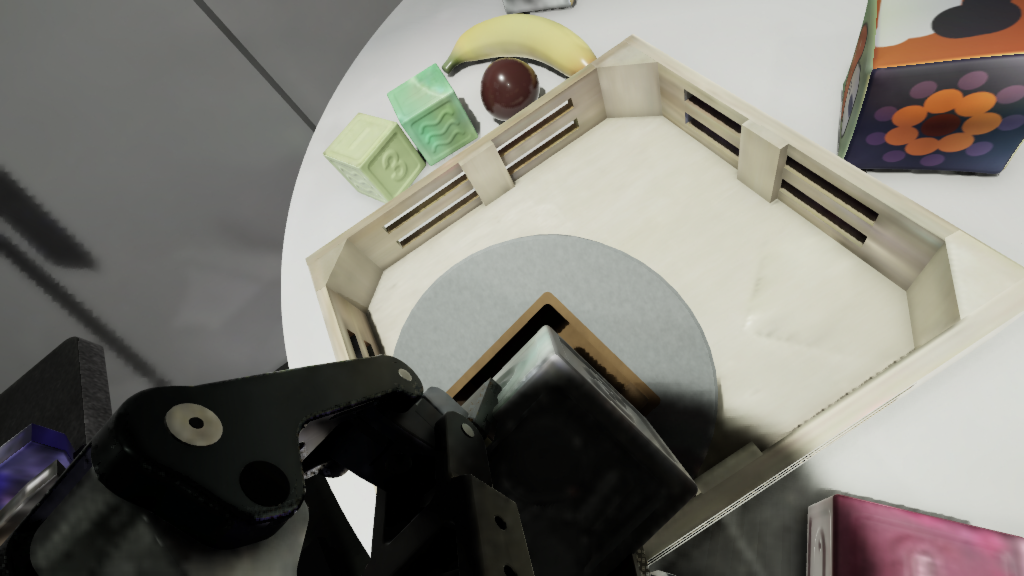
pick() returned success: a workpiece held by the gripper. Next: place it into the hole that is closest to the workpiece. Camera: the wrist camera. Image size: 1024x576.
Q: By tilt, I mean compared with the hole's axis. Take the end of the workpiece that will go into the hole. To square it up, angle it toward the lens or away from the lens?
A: Toward the lens
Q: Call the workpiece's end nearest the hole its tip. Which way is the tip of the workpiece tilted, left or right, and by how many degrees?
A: Left, 4 degrees
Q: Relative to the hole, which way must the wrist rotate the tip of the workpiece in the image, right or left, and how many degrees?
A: Right, 4 degrees
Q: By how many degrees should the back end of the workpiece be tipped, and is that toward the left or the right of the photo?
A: 4°, toward the left.
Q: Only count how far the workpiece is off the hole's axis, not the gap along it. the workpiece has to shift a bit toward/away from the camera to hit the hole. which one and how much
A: toward, 4.8 mm
